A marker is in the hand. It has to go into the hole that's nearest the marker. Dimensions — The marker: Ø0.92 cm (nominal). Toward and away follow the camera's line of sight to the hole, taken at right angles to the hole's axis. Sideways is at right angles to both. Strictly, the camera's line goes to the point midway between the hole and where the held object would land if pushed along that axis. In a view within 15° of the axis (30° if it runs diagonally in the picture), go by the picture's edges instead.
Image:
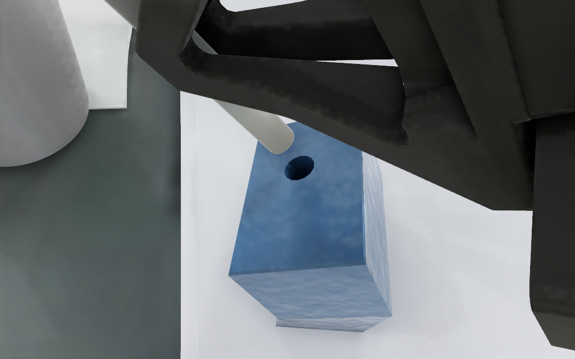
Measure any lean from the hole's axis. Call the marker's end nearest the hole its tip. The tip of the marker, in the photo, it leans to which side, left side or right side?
right

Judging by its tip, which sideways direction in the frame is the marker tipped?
Right

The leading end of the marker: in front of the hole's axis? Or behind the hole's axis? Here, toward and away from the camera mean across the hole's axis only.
behind

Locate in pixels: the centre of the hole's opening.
(299, 167)

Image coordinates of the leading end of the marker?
(283, 142)

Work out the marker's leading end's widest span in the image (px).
30

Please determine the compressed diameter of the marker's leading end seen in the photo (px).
16

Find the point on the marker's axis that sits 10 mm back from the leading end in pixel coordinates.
(262, 122)

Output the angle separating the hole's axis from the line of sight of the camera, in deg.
47

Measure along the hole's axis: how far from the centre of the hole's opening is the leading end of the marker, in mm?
9.8 mm

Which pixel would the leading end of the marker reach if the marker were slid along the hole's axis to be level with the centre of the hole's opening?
(295, 163)

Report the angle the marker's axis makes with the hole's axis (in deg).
14
